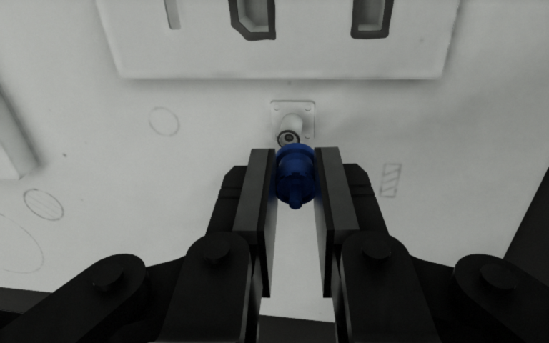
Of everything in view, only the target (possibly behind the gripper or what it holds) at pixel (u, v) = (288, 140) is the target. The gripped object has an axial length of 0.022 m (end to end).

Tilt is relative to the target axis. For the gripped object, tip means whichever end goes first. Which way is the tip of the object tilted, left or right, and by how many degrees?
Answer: Left, 6 degrees
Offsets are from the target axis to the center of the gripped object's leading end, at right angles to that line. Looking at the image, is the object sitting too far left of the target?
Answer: No
